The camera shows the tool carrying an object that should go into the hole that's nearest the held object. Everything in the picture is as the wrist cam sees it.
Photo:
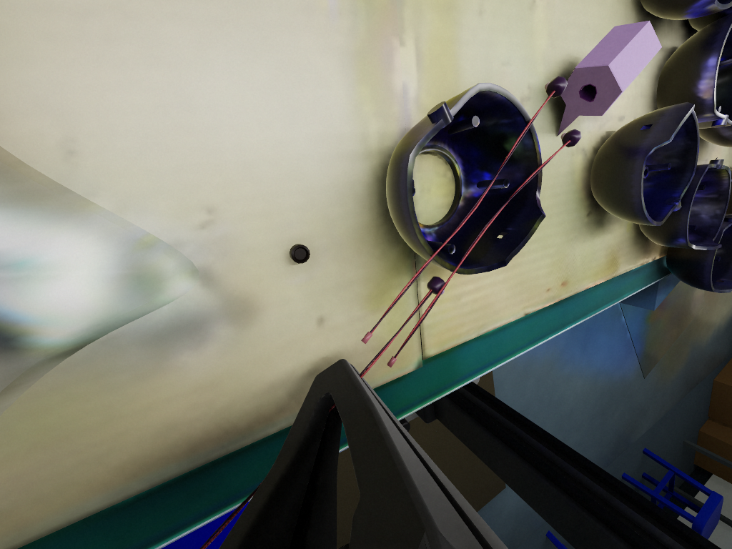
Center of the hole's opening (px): (588, 92)
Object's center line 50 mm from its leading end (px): (351, 382)
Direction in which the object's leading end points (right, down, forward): [0.67, -0.71, 0.18]
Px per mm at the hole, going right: 2.1
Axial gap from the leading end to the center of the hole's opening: 122.5 mm
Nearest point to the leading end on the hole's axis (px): (424, 271)
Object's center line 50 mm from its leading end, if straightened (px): (350, 382)
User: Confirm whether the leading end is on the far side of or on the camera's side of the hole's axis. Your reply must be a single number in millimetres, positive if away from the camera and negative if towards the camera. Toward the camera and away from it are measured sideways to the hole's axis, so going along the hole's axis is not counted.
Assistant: -4.8
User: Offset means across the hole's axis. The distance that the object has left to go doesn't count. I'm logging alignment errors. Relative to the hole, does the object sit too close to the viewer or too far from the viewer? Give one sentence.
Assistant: It sits too close to the viewer.
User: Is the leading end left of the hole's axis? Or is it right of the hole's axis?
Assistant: Right
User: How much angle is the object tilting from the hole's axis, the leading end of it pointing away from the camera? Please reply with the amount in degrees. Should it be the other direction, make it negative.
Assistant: -1
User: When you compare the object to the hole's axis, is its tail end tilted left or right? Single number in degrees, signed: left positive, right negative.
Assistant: -1
